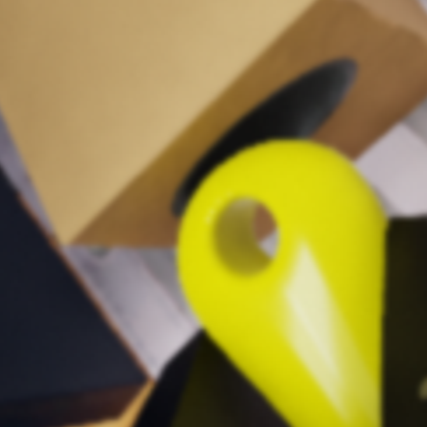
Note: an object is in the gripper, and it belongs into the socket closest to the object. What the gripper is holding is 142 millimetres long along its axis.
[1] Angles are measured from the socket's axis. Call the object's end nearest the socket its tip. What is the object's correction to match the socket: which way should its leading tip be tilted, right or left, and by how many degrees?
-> Right, 1.6 degrees
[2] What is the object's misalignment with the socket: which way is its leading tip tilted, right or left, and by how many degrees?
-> Left, 1.6 degrees
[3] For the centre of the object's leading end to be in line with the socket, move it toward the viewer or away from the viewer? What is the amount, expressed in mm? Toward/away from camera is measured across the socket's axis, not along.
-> away, 7.4 mm
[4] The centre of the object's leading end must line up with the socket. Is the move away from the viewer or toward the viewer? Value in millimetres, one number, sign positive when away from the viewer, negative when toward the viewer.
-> 7.4
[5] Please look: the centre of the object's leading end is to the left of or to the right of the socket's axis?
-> left
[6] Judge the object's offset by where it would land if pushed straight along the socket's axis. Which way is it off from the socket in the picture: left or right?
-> Left
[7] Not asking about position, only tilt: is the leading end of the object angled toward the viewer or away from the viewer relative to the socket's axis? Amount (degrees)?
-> toward, 10.5°
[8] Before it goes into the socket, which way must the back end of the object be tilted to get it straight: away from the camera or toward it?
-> The back end must be tilted 10.5° toward the camera.
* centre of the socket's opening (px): (262, 142)
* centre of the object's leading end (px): (225, 164)
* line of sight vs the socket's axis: 64.3°
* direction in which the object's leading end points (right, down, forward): [-0.53, -0.81, 0.26]
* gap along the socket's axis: 3.6 mm
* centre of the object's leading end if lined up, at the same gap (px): (273, 160)
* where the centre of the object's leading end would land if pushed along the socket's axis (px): (214, 145)
